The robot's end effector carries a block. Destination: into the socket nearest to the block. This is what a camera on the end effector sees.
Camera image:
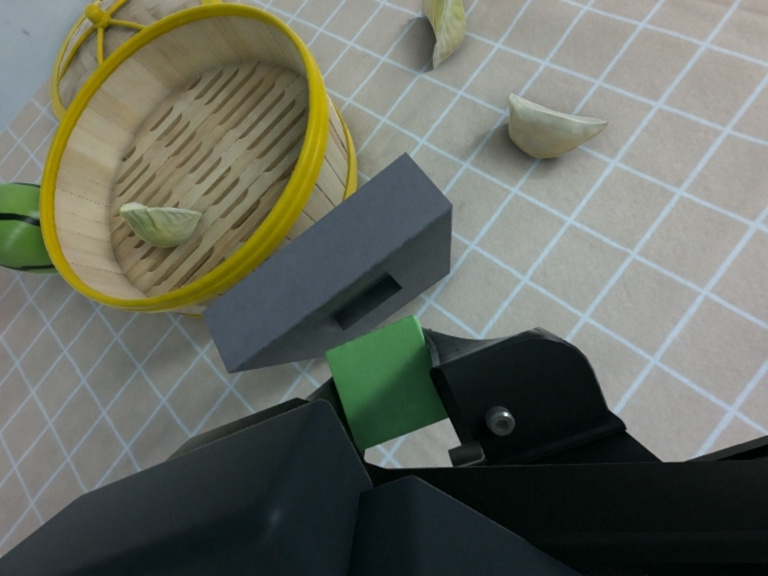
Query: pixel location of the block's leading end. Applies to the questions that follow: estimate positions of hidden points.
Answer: (377, 333)
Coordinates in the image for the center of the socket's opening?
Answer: (360, 306)
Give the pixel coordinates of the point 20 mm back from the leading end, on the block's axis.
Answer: (395, 381)
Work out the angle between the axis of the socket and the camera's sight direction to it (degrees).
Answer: 75
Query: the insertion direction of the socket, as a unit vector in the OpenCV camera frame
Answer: [-0.55, -0.79, 0.27]
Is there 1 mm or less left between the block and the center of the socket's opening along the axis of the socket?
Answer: no
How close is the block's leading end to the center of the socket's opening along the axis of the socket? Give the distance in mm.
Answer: 15.6 mm
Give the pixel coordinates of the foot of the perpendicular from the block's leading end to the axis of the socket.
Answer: (379, 335)
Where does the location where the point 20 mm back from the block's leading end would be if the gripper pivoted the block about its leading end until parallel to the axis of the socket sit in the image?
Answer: (405, 376)
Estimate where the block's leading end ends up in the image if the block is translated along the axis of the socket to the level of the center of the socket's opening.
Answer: (357, 302)
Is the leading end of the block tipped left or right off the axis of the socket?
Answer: right
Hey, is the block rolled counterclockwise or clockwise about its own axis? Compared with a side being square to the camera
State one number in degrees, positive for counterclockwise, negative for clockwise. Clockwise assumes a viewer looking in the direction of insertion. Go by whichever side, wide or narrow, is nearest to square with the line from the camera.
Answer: 11
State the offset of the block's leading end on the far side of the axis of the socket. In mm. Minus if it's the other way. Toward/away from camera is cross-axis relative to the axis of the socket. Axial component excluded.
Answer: -9.0
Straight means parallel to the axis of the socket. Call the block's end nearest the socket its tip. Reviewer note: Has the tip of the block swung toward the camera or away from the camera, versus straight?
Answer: The tip has swung 4° toward the camera.
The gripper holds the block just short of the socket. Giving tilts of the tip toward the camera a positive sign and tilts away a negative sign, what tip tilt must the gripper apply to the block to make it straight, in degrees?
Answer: -4°
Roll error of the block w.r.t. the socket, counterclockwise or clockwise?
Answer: clockwise
